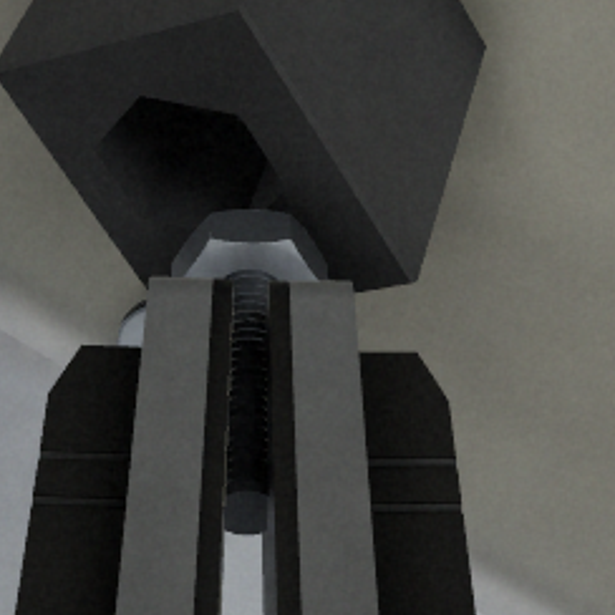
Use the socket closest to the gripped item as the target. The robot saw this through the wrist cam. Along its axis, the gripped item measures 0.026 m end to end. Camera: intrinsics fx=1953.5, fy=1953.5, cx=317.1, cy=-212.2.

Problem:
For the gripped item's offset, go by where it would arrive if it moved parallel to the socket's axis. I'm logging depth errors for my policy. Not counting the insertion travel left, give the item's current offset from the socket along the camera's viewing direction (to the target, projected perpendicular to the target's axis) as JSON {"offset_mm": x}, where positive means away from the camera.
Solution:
{"offset_mm": 4.0}

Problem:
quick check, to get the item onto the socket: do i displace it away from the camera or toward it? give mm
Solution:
toward the camera, 4.0 mm

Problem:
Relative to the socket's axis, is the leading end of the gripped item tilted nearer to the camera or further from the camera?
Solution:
Further

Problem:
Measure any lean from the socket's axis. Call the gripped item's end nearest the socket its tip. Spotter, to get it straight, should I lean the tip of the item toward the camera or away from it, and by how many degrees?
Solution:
Toward the camera, 8°

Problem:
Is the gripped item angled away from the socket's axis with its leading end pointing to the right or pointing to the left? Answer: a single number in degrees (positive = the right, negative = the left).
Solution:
-14

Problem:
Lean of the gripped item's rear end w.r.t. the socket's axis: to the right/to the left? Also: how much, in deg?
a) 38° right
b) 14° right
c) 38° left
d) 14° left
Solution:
b
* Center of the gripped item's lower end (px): [249, 259]
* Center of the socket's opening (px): [189, 168]
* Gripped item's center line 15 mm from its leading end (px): [248, 393]
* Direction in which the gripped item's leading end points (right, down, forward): [-0.02, -0.51, 0.86]
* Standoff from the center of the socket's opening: 3.2 mm
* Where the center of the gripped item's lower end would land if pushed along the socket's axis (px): [260, 232]
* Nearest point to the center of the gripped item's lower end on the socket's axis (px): [177, 194]
